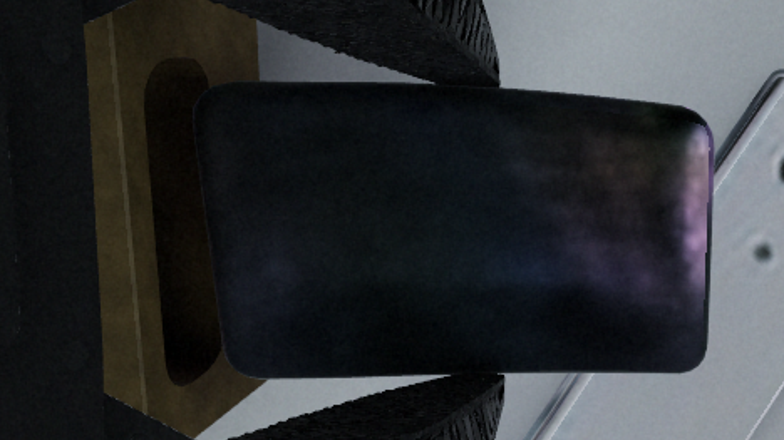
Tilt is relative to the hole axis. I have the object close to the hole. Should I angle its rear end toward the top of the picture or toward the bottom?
Bottom

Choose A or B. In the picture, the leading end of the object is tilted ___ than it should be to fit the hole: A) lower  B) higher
A

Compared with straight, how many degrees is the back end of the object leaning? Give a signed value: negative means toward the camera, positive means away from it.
+3°
